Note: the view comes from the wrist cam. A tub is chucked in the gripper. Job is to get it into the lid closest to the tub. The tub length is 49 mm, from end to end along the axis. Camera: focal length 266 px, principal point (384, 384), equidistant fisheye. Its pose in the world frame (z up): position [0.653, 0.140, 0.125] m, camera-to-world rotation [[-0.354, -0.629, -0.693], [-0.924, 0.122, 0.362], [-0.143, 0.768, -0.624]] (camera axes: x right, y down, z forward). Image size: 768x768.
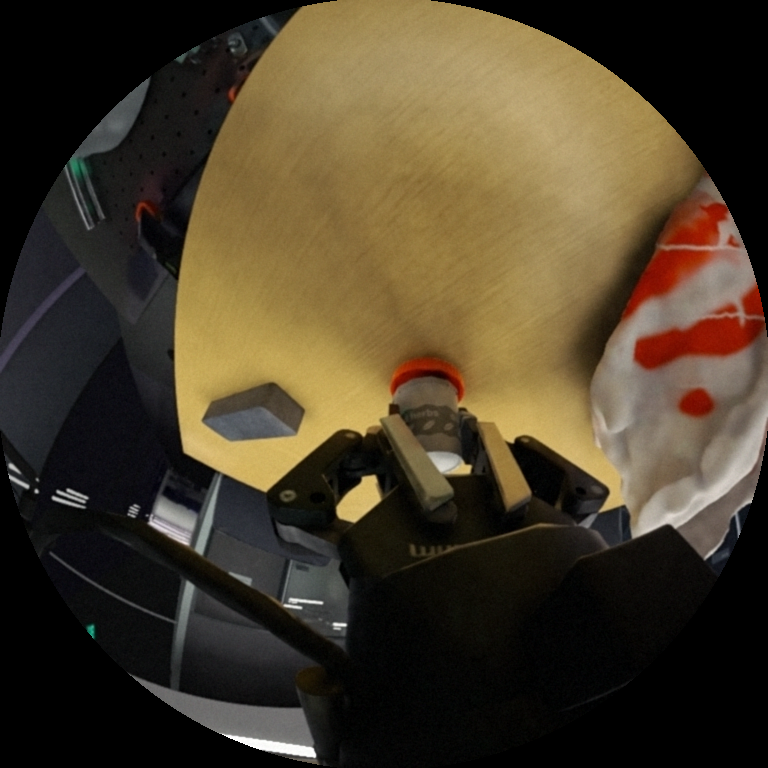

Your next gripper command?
Swing the tub's tail end 7.6° to the left, pivoting on its leading end. Move the tub 0.9 mm to the right. Then guide it straight in.

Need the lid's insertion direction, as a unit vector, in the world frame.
[0.00, 0.00, -1.00]

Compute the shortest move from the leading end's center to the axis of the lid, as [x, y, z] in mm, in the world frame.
[0.3, -1.0, 0.0]

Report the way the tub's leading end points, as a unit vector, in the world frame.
[0.01, 0.13, -0.99]

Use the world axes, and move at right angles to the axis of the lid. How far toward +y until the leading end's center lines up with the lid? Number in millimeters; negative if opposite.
-1.0

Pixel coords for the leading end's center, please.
(425, 398)

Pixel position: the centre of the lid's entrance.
(427, 393)

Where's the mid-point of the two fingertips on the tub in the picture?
(425, 418)

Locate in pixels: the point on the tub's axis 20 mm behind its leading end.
(427, 423)

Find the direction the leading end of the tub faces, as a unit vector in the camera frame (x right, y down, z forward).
[0.01, -0.75, 0.66]

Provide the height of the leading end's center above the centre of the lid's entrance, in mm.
4.7

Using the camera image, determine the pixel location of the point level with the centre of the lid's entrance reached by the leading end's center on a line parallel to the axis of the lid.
(425, 393)

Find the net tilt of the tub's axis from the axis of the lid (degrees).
7.8
